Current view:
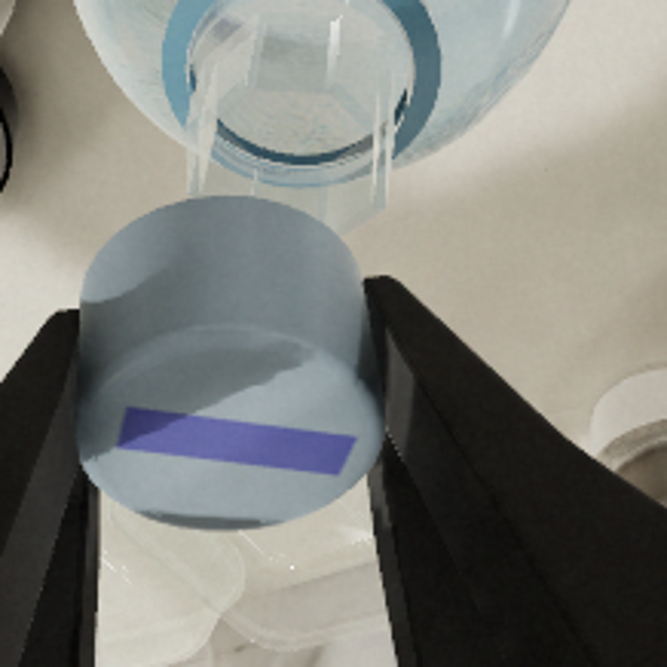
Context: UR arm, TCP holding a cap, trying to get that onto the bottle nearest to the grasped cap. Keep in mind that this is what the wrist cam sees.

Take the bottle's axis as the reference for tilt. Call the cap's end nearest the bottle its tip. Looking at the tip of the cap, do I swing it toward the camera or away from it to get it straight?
Toward

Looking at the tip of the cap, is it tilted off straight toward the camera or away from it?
Away

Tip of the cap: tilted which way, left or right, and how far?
9° to the left

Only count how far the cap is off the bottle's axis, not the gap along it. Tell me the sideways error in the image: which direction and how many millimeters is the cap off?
Left, 4 mm

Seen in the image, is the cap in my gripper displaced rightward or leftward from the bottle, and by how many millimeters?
Leftward, 4 mm

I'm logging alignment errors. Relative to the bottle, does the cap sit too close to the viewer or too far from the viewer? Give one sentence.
It sits too far from the viewer.

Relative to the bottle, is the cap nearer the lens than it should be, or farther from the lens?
Farther
